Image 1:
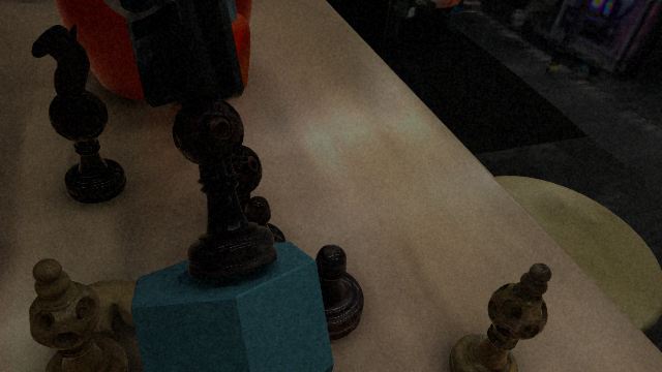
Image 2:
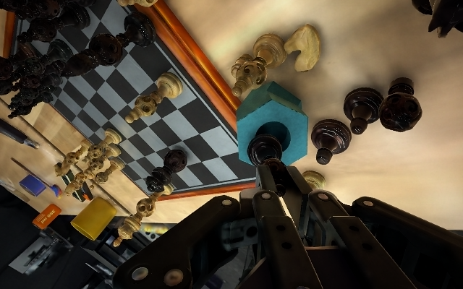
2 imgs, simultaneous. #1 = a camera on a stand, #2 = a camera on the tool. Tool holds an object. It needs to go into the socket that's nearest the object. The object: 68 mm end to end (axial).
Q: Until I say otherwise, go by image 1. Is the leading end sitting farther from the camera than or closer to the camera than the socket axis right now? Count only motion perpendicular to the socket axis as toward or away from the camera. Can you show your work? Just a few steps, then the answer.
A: Image 1: leading end at (234, 265), socket at (222, 268)
Image 2: leading end at (263, 150), socket at (272, 139)
Let g be the gap along the axis, d the offset away from image 1's camera, and s the offset to the right in image 1
s ≈ 4.0 mm
In image 1 it looks 0.0 mm out along the axis: 0.97 g + 0.25 d = 0.0
In image 2 it looks -9.7 mm across the axis (right is positive): 0.99 d + 0.14 s = -9.7
Solving: g = 2.7 mm, d = -10.4 mm
So: Closer

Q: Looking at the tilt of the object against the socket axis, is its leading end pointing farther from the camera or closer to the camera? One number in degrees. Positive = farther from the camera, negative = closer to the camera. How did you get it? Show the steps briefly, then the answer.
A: If it were straight, the object would be seen about 75° from end-on
It's seen about 77° from end-on
Its tail end leans 77 - 75 = 2° farther from the camera, so its leading end points closer to the camera
So: -2
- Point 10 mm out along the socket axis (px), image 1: (216, 240)
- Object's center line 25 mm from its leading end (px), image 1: (219, 189)
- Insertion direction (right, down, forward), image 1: [0.16, 0.98, 0.13]
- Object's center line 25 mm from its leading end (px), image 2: (268, 162)
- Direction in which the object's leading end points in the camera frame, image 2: [-0.01, -0.36, 0.93]
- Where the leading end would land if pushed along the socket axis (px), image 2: (263, 148)
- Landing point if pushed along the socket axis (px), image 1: (236, 274)

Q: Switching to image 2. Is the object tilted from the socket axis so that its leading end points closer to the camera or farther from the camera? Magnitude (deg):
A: 1 degree farther
